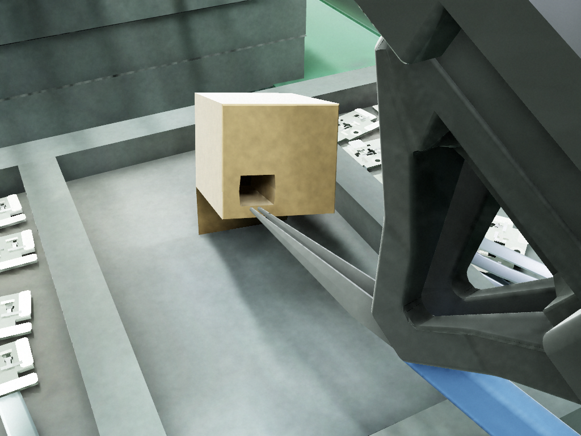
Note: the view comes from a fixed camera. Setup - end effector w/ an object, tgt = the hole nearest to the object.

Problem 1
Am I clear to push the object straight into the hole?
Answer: Not yet. Tilt the object's rear end 22 degrees left and 17 degrees up in the image, pivoting on its leading end. Turn it 8 degrees counterclockwise, as seen from its rear end. Move the object 2.6 mm right and 4.1 mm up in the image. Then guide it straight in.

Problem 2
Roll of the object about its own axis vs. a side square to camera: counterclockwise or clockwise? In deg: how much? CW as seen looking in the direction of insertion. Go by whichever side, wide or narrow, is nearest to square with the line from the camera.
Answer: counterclockwise, 33 degrees

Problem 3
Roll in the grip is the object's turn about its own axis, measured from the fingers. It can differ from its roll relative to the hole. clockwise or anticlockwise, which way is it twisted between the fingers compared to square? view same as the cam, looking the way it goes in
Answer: clockwise

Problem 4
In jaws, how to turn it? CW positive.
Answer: -16°

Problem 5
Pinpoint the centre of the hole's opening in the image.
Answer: (257, 190)

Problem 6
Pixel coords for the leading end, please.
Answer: (254, 208)

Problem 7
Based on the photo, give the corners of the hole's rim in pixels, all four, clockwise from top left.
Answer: (239, 175), (275, 174), (275, 204), (239, 206)

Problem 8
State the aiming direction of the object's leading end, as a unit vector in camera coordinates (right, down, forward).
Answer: [-0.61, -0.48, 0.63]

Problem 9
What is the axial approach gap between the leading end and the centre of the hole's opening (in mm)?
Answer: 5.9 mm

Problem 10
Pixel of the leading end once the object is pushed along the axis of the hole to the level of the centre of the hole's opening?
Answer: (249, 203)
